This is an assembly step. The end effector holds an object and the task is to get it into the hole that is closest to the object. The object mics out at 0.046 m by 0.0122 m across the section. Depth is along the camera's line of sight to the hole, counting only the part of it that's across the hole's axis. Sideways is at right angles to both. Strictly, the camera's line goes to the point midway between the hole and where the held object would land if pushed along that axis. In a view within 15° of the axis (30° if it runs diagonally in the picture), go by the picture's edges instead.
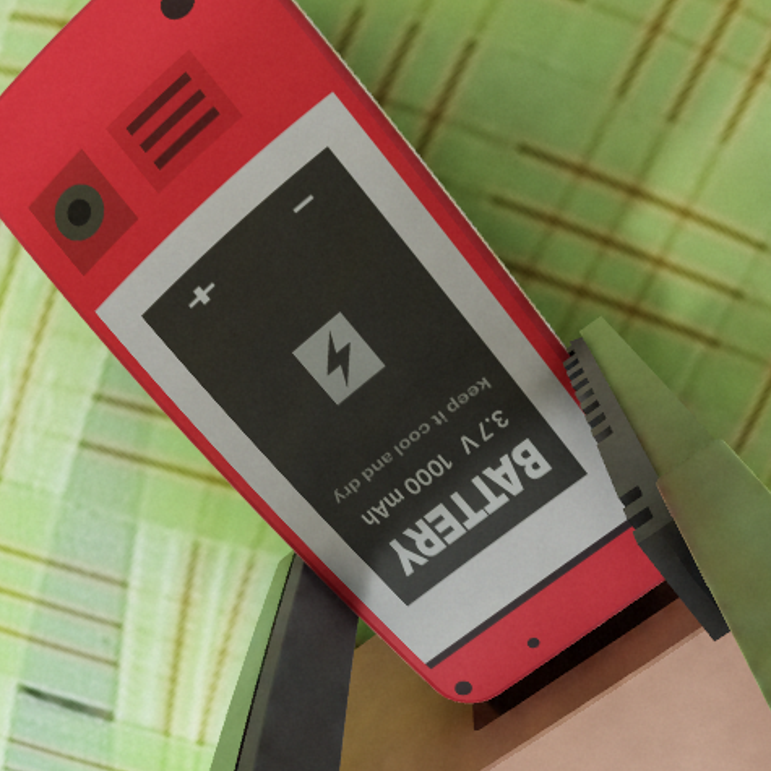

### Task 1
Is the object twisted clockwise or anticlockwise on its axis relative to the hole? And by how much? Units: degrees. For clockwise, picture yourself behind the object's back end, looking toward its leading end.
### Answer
1 degree anticlockwise
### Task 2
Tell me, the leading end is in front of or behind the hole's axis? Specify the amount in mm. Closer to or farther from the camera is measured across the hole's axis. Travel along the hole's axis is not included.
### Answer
0.2 mm in front
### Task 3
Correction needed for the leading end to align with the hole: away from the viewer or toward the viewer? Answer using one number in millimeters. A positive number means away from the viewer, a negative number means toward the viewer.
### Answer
0.2
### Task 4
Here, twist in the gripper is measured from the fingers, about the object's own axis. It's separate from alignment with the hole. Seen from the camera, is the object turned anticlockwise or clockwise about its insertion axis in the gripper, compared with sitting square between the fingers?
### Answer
Anticlockwise
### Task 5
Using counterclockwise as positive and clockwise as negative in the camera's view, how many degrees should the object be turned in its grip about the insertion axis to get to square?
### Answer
-2°
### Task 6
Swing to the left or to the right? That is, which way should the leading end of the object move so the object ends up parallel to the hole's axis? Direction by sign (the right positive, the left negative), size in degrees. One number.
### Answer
0
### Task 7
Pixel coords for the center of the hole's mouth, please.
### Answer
x=589, y=630
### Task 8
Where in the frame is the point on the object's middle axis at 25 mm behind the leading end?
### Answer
x=476, y=502
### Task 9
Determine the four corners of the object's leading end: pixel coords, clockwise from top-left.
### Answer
x=475, y=668, x=677, y=527, x=697, y=562, x=478, y=712
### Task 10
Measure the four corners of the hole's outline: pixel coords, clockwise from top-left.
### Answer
x=471, y=685, x=703, y=528, x=725, y=566, x=473, y=733
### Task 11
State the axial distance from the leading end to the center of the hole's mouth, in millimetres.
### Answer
3.0
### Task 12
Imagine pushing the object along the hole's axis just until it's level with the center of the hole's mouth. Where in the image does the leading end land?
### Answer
x=589, y=631
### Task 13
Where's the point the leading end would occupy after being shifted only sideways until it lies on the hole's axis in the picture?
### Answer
x=578, y=618
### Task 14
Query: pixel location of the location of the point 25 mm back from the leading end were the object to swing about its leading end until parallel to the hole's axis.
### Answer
x=477, y=501
